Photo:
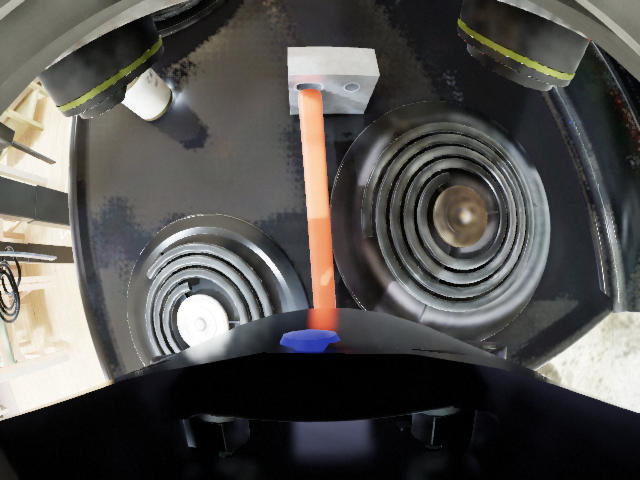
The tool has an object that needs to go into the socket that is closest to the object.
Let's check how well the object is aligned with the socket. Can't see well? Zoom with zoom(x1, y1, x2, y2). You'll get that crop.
zoom(260, 50, 360, 150)
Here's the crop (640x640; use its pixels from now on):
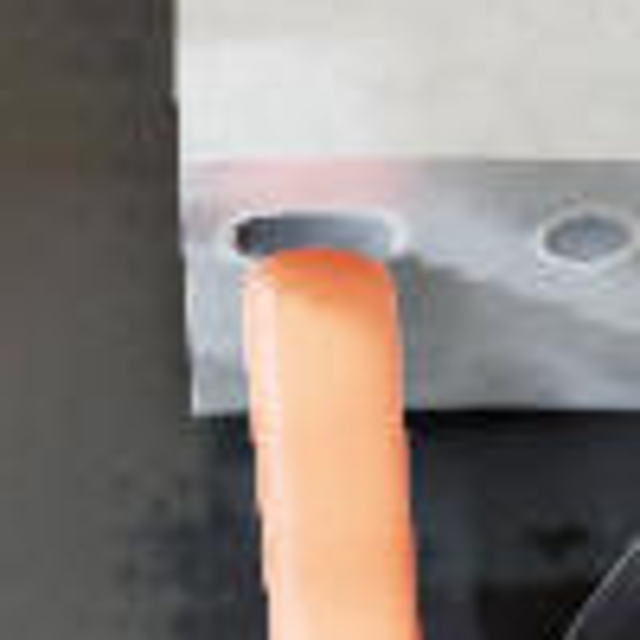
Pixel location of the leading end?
(315, 258)
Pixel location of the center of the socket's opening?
(313, 238)
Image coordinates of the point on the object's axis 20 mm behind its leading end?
(326, 403)
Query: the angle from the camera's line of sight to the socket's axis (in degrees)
54
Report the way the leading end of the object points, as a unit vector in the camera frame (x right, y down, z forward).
[-0.07, -0.99, 0.09]
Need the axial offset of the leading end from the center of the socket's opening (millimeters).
1.5
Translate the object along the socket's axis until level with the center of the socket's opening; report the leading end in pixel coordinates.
(315, 248)
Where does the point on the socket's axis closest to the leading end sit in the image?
(313, 248)
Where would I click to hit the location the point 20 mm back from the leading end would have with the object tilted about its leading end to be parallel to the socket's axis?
(324, 405)
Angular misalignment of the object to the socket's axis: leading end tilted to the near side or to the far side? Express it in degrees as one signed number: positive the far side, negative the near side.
1
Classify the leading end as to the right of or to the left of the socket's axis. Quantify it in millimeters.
0.2 mm right
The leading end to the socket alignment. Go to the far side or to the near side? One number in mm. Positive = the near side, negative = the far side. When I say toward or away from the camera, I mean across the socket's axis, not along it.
2.0
